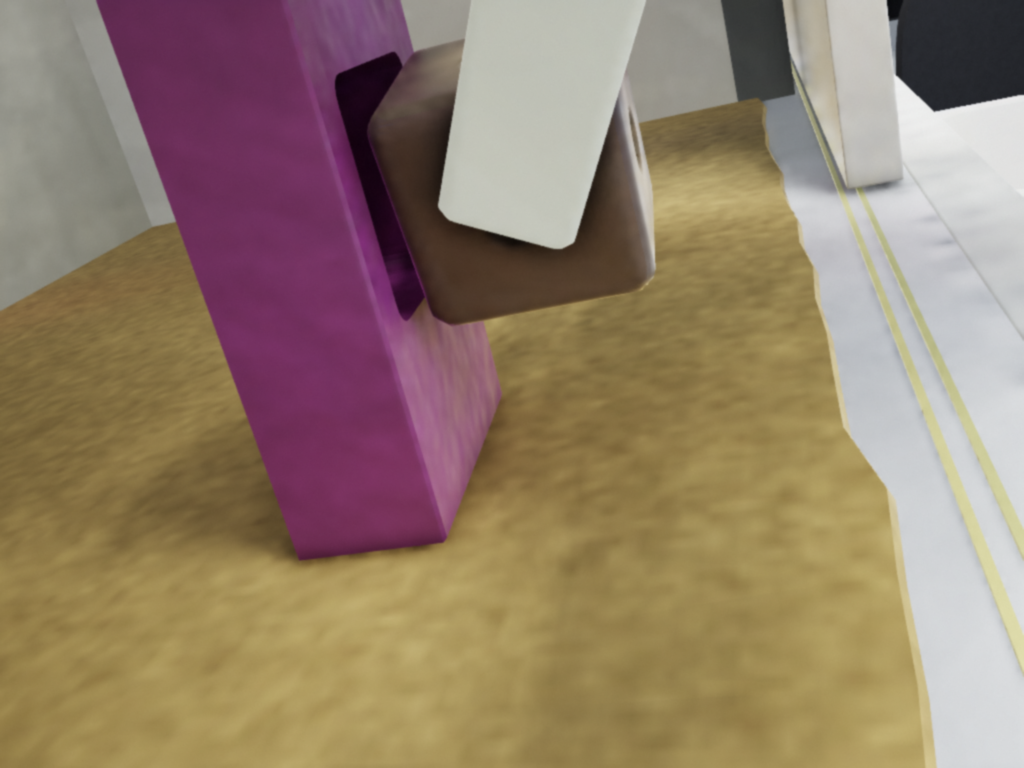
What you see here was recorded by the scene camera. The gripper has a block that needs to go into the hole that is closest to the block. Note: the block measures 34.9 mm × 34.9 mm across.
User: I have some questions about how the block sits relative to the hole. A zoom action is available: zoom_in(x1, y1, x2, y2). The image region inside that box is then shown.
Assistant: zoom_in(250, 0, 810, 560)
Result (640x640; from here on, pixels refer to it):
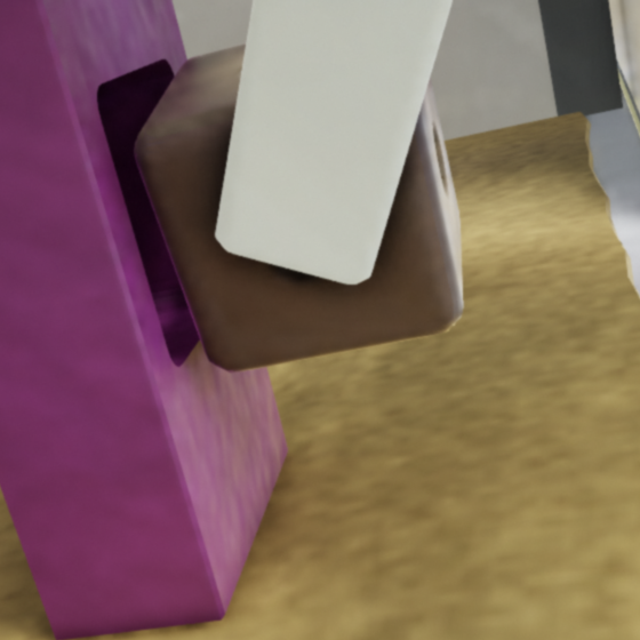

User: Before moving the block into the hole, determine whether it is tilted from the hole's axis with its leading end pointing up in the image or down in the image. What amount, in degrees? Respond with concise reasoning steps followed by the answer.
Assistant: Leading end at (192, 215)
30 mm back along its center line: (404, 168)
If it were straight, that would be at (404, 171)
The difference has a component of 3.1 px up in the image
At about 7.7 px/mm, that's 3.1 / 7.7 = 0.4 mm
Its rear end leans asin(0.4 / 30) = 1° that way, so its leading end points down in the image
=> 1° down

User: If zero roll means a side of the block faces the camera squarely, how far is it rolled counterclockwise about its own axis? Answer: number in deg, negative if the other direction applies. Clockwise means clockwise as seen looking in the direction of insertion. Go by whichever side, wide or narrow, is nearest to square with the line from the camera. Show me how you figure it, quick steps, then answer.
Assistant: Across its leading end, its midline runs from (151, 98) to (228, 321)
Square to the camera, that would run from (163, 92) to (219, 334)
So it's rolled about 20° counterclockwise
=> 20

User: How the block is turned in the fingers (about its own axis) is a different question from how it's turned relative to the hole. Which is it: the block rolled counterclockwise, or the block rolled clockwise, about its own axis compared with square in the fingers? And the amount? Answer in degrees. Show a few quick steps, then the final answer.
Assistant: Across its leading end, its midline runs from (151, 98) to (228, 321)
Square in the fingers, that would run from (153, 96) to (227, 324)
So it's rolled about 4° counterclockwise
=> 4° counterclockwise

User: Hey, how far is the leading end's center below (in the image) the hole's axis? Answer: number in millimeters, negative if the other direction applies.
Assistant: 1.9

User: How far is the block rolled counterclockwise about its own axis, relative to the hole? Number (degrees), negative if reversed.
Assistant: 11

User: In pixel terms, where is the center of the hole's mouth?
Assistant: (172, 205)

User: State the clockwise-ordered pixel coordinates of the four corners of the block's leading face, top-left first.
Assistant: (176, 61), (244, 270), (209, 380), (122, 143)

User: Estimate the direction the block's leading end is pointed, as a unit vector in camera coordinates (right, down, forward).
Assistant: [-0.96, 0.17, 0.23]

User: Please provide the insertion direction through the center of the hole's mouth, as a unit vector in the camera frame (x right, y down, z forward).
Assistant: [-0.96, 0.15, 0.23]

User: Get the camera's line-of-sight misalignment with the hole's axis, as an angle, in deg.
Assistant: 73

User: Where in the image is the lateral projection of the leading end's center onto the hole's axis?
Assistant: (188, 202)

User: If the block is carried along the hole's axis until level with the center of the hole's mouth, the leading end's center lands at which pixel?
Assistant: (175, 219)
